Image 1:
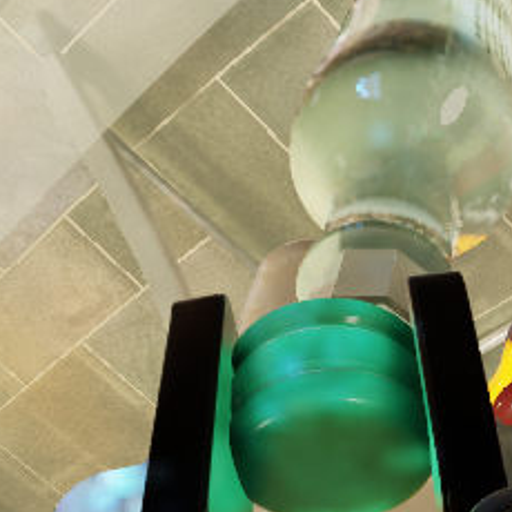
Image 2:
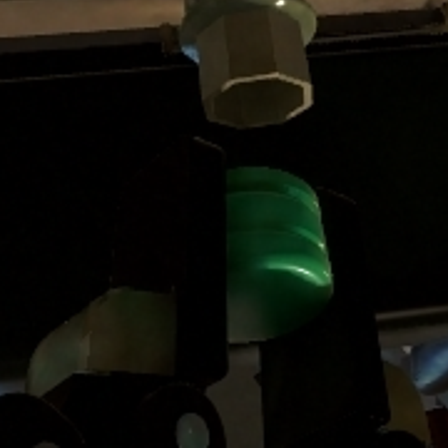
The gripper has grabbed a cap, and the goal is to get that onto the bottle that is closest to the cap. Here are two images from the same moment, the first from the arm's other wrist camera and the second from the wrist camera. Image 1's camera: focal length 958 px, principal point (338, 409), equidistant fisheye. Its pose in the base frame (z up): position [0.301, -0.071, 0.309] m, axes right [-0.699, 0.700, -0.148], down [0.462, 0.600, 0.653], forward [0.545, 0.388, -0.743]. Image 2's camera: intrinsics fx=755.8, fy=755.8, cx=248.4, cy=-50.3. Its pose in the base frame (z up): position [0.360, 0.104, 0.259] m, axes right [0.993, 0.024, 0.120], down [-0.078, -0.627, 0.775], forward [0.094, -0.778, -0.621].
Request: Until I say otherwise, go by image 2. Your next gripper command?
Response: Tilt the cap's back end 13.8° to the far side, pivoting on its leading end. Shift the cap 4.9 mm right and 8.3 mm to the near side. Then guide it straight on.
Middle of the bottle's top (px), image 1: (365, 349)
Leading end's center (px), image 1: (327, 367)
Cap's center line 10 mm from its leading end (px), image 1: (330, 427)
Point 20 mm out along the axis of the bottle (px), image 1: (346, 440)
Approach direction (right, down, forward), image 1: [0.15, -0.65, 0.74]
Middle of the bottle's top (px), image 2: (258, 102)
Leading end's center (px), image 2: (244, 211)
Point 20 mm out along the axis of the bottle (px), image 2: (273, 213)
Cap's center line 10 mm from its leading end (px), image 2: (249, 265)
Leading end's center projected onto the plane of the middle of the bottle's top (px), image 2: (234, 126)
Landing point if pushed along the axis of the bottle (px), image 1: (345, 298)
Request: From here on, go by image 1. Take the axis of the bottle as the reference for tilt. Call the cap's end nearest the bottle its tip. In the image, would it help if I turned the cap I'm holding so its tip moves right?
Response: Yes
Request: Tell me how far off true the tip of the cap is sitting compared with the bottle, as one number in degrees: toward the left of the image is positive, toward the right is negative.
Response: 12.0°
